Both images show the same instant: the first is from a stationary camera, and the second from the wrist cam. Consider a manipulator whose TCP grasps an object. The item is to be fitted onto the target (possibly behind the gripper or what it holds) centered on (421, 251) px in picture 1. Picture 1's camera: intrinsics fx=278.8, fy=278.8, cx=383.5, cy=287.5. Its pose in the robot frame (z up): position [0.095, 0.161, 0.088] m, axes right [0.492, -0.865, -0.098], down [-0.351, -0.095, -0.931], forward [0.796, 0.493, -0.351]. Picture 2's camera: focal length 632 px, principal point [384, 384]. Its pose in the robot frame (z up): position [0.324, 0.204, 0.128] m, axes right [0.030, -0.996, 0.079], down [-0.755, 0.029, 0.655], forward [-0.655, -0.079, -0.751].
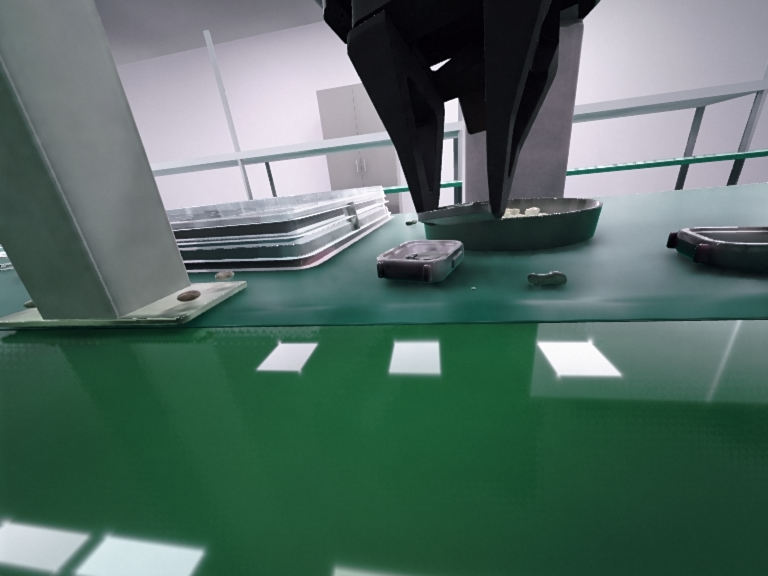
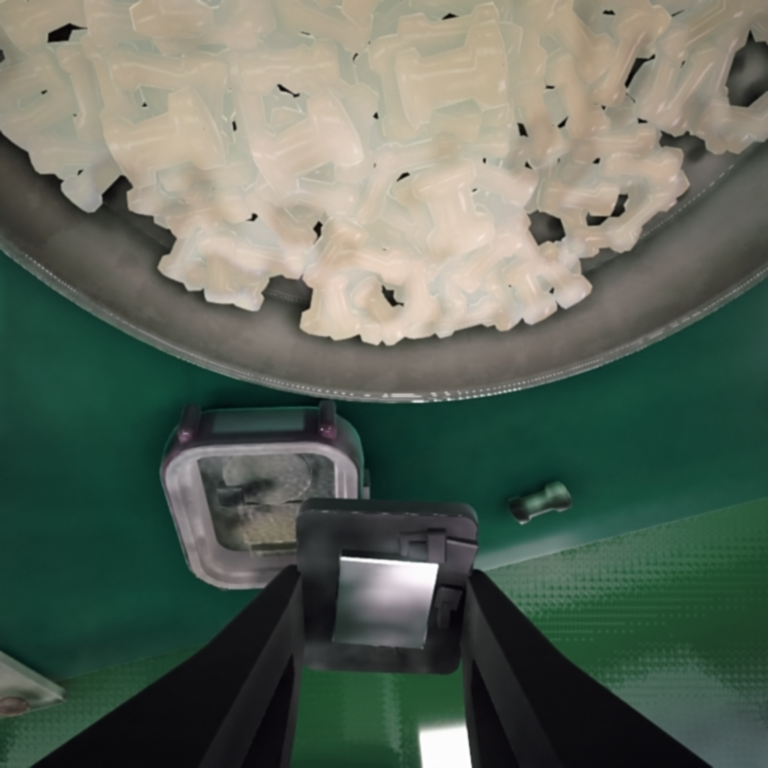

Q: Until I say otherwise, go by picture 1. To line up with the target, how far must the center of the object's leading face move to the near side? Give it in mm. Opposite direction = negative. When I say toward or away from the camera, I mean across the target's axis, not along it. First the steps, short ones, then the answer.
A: Picture 1: leading end at [462, 219], target at [421, 251]
Picture 2: leading end at [383, 585], target at [269, 518]
Let g be the gap along the axis, d the offset away from picture 1's camera, and s the offset to the right in picture 1
s ≈ 19.5 mm
In picture 1 it looks 13.2 mm out along the axis: 0.97 g + 0.24 d - 0.02 s = 13.2
In picture 2 it looks 10.7 mm out along the axis: 0.8 g - 0.54 d - 0.27 s = 10.7
Solving: g = 15.6 mm, d = -6.4 mm
Answer: -6.4
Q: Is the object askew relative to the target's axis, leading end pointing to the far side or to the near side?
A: Near side
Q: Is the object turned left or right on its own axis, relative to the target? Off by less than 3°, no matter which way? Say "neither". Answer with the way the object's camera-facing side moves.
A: neither
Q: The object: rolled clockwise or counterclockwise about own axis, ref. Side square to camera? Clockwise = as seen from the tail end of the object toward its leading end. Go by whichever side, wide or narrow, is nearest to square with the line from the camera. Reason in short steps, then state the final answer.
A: Across its leading end, its midline runs from [432, 223] to [495, 215]
Square to the camera, that would run from [430, 223] to [496, 216]
So it's rolled about 16° clockwise
Answer: Clockwise
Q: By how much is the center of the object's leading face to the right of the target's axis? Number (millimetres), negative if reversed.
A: 19.5
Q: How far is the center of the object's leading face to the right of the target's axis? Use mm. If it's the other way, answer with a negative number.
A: 19.5
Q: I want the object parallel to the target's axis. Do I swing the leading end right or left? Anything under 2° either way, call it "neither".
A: neither
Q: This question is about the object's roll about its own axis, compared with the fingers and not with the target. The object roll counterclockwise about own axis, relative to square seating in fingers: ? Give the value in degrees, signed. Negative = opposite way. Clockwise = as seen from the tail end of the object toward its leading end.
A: -1
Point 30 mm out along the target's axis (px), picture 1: [418, 189]
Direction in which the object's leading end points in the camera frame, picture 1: [0.07, 0.99, 0.12]
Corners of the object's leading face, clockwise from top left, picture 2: [297, 495], [478, 502], [456, 660], [303, 655]
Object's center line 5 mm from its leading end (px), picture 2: [383, 607]
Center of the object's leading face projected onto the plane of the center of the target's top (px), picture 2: [377, 513]
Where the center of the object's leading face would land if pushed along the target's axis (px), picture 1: [462, 253]
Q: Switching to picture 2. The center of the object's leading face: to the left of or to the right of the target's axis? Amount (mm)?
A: Right, 20.5 mm
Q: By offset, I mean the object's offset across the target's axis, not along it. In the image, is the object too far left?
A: No
